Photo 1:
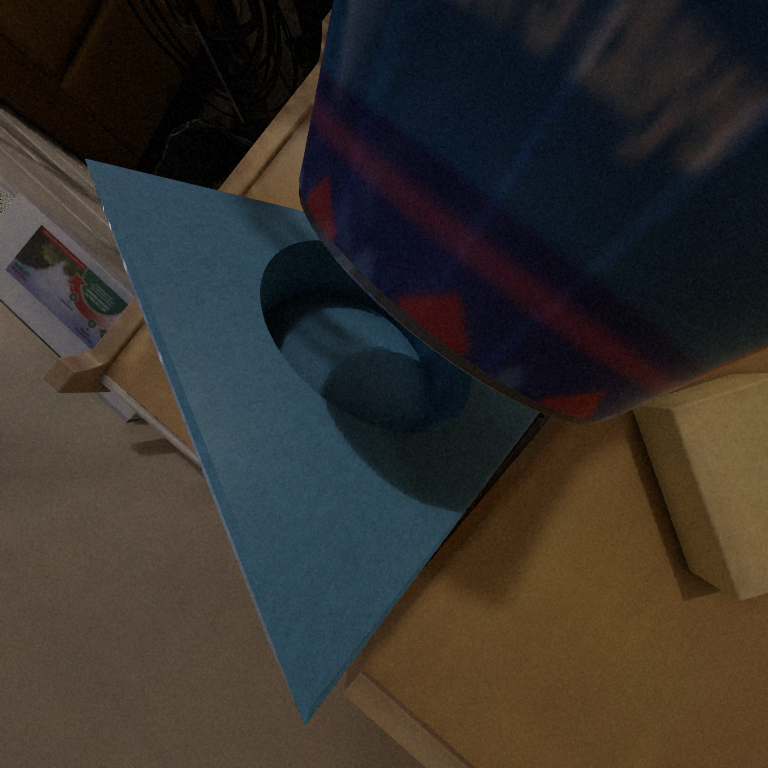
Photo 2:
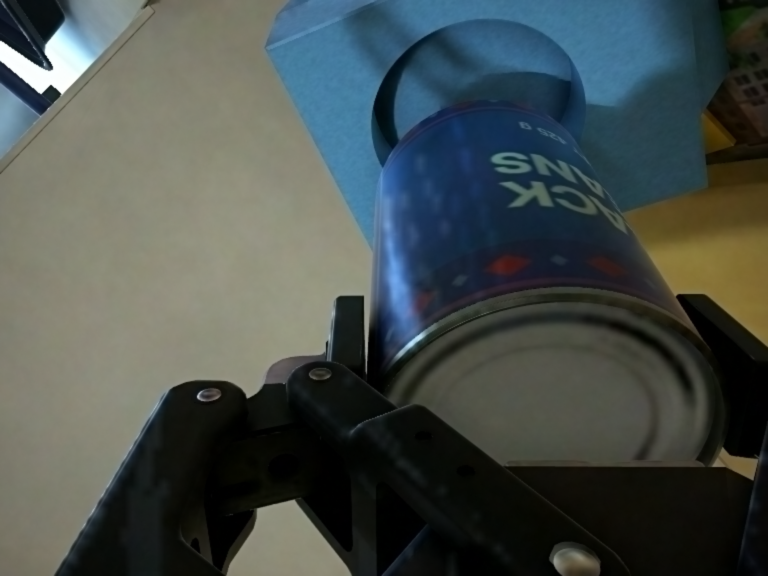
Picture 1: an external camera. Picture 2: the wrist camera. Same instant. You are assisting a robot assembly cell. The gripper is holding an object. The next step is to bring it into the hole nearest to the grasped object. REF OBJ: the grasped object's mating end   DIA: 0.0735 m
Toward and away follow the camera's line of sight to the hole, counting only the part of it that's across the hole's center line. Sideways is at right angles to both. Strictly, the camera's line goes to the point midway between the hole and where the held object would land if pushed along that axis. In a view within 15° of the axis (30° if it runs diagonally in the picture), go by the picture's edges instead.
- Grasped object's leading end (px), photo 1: [466, 282]
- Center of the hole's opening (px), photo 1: [387, 322]
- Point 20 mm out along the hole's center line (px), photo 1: [424, 275]
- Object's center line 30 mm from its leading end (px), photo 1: [612, 95]
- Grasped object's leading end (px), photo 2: [481, 203]
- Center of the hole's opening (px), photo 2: [477, 126]
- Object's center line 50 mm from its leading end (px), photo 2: [501, 280]
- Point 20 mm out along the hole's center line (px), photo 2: [483, 154]
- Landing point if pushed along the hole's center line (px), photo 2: [473, 159]
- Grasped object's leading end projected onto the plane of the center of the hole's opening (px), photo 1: [396, 355]
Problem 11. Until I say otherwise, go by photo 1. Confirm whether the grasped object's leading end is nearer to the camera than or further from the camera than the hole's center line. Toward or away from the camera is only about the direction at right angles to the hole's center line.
Nearer
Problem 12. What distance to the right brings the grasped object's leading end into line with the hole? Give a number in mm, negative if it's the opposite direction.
-9.1
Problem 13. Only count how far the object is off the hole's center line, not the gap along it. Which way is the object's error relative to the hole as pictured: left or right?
Right
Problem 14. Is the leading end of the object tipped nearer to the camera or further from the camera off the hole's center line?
Nearer
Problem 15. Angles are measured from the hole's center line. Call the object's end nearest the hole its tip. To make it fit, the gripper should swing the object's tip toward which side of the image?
Left
